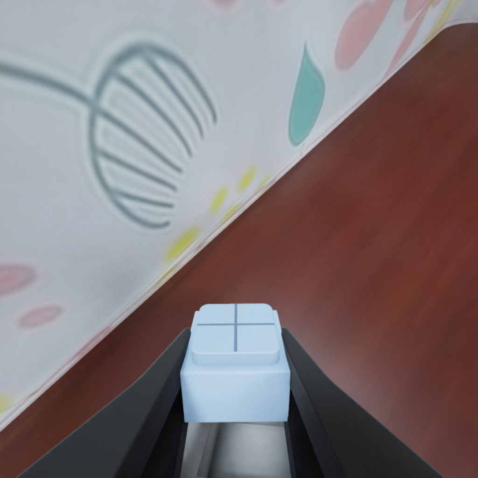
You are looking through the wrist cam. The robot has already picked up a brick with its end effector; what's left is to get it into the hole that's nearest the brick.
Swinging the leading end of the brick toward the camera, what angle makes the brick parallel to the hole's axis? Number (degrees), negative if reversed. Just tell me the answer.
1

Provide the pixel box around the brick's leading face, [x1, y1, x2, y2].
[184, 350, 288, 423]

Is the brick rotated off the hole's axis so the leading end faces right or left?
left

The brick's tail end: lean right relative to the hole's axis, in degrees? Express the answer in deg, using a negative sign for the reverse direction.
4

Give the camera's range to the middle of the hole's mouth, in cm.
13.7 cm

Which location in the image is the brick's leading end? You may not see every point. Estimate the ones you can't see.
(236, 381)

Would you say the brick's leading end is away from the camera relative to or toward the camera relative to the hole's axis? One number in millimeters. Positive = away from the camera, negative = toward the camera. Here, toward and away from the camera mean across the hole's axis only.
-2

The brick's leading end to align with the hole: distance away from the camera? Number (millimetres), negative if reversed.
2

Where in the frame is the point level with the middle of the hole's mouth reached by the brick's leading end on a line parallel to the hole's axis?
(242, 441)

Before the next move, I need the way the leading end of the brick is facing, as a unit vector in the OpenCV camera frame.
[0.01, 0.95, 0.32]

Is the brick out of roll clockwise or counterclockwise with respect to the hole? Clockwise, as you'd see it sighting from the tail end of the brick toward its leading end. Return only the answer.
counterclockwise

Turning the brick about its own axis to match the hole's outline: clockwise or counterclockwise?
clockwise

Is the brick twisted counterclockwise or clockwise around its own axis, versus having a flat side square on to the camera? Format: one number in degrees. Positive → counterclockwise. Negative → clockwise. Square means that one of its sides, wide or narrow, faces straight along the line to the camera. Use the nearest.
-1

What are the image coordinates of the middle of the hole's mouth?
(247, 435)
